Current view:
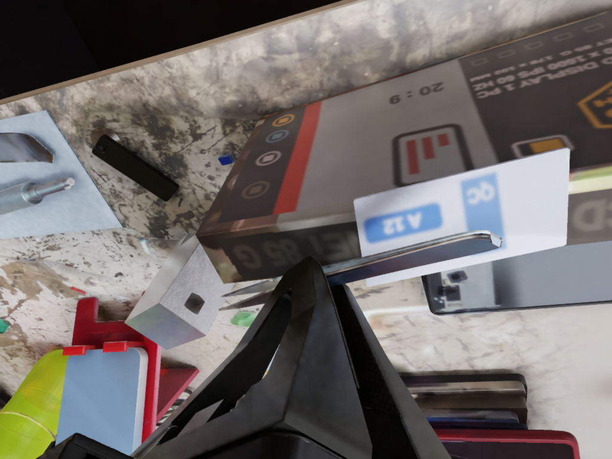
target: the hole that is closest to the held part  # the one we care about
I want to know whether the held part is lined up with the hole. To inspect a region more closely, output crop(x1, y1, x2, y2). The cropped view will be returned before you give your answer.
crop(160, 260, 270, 370)
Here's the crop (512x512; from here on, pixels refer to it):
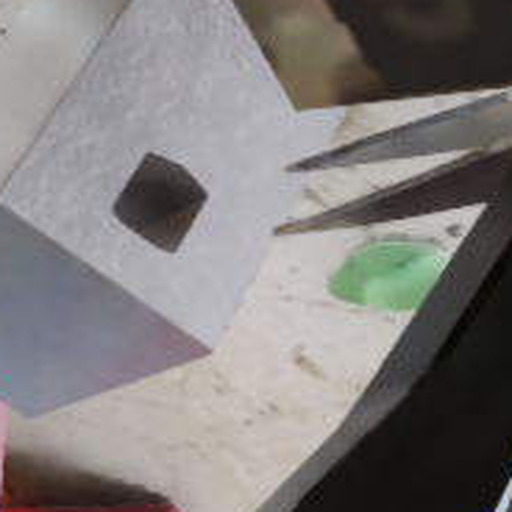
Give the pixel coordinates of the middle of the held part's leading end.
[280, 200]
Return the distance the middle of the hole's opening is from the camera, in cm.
22.8 cm
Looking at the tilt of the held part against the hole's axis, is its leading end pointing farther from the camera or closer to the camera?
Farther
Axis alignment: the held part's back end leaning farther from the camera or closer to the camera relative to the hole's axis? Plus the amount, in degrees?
Closer, 7 degrees
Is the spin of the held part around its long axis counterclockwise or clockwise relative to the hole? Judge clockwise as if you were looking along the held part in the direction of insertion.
Counterclockwise
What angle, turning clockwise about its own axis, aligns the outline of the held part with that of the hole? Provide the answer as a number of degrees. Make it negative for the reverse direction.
22
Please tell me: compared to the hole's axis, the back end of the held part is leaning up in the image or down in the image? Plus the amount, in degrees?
Down, 4 degrees
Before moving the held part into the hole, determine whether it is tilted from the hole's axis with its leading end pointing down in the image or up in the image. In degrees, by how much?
Up, 4 degrees
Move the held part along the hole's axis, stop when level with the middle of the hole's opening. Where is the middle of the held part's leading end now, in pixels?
[206, 234]
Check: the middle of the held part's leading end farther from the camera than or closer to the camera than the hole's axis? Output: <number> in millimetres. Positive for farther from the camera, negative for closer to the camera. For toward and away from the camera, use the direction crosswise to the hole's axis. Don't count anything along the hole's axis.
3.3
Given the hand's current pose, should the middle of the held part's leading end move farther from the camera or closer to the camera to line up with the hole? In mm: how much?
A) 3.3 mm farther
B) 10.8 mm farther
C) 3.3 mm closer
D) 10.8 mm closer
C
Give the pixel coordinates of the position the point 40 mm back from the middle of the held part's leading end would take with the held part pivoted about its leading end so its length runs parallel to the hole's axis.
[486, 108]
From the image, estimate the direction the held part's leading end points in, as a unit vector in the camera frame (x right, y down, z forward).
[-0.59, 0.25, 0.77]
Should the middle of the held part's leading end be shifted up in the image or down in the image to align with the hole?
Up
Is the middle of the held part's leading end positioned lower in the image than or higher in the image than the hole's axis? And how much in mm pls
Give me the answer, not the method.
Lower, 5.8 mm
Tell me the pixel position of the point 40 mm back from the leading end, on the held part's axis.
[461, 156]
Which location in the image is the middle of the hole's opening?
[162, 200]
